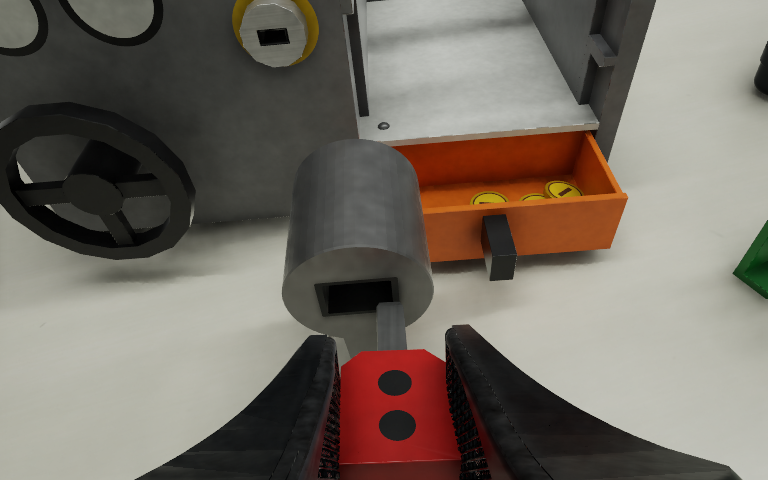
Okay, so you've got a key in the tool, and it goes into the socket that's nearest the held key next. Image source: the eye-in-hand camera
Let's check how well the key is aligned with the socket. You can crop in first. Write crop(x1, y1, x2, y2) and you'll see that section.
crop(180, 180, 480, 480)
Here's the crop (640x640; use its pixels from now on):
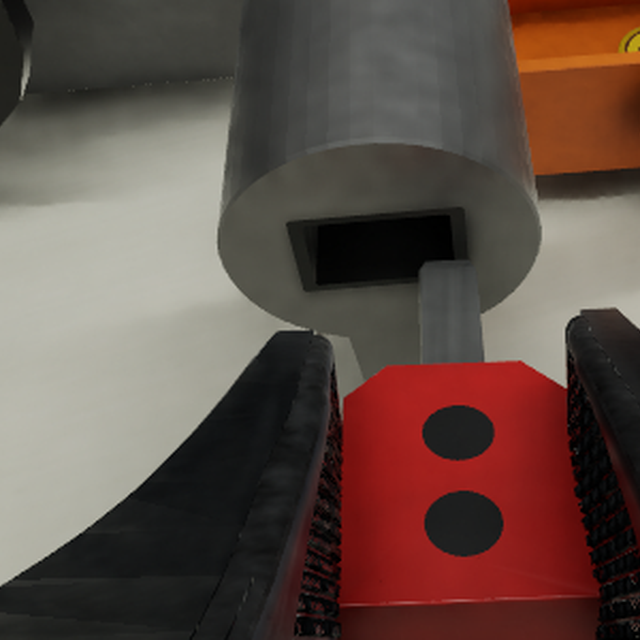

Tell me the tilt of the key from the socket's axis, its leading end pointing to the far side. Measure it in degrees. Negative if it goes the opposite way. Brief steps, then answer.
If it were straight, the key would be seen about 53° from end-on
It's seen about 39° from end-on
Its tail end leans 53 - 39 = 14° to the near side, so its leading end points to the far side
So: 14

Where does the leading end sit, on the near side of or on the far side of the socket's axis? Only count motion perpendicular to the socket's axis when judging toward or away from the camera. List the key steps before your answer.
Leading end at [446, 262], socket at [380, 251]
Gap along the axis ≈ 1.5 mm
Pushed straight in, it lands at [446, 254]
Its miss has a component of 6.5 px to the far side
Scale that way ≈ 4.28 px/mm
Offset = 6.5 / 4.28 = 1.5 mm
So: far side

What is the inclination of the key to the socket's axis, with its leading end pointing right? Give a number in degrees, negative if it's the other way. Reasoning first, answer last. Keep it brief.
Leading end at [446, 262]
50 mm back along its center line: [464, 569]
If it were straight, that would be at [472, 628]
The difference has a component of 8.0 px left
At about 9.37 px/mm, that's 8.0 / 9.37 = 0.9 mm
Its tail end leans asin(0.9 / 50) = 1° that way, so its leading end points right
So: 1

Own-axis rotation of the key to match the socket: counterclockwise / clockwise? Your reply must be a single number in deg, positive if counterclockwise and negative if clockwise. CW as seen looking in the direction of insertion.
3

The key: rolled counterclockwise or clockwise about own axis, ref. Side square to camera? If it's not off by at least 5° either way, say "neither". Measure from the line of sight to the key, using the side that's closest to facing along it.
neither
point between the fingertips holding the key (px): [454, 396]
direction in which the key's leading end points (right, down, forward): [-0.03, -0.53, 0.85]
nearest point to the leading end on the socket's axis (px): [381, 259]
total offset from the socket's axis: 9.4 mm
